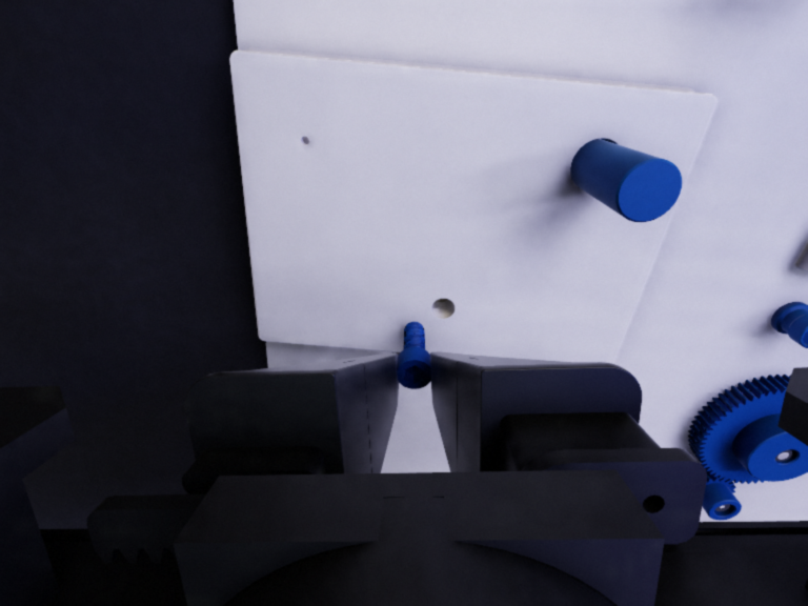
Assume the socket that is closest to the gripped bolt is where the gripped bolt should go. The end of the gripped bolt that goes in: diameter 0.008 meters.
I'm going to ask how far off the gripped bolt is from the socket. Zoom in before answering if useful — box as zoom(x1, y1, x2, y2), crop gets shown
zoom(370, 270, 490, 390)
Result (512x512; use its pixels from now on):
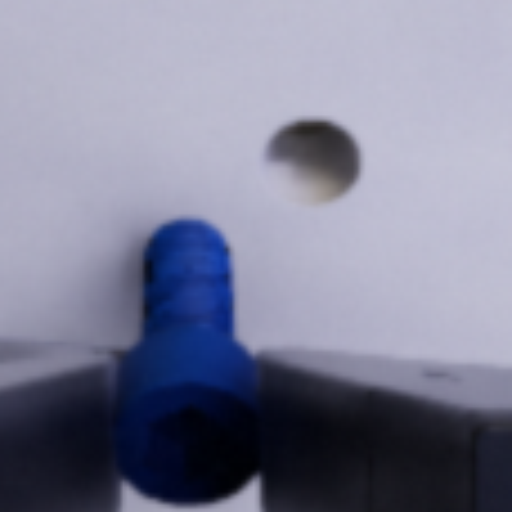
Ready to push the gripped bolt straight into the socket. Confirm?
No. Shift the gripped bolt 11.8 mm right and 7.2 mm to the near side. Then guide it straight in.
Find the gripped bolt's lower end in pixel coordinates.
(187, 255)
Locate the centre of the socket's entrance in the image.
(310, 164)
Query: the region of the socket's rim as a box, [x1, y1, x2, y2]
[263, 121, 359, 206]
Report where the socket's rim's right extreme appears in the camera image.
(359, 161)
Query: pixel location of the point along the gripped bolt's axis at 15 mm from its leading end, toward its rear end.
(188, 348)
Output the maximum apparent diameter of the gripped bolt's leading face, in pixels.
88 px
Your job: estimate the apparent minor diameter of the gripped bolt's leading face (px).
74 px
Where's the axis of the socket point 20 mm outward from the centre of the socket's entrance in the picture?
(323, 281)
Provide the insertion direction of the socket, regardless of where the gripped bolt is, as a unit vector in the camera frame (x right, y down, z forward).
[0.03, -0.47, 0.88]
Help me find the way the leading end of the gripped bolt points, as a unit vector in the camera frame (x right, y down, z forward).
[0.02, -0.47, 0.88]
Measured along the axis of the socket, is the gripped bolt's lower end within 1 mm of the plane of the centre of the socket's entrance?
no
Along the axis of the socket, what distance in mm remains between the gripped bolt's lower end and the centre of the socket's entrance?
3.6 mm
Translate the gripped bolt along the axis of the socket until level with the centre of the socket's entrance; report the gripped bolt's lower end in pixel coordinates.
(187, 235)
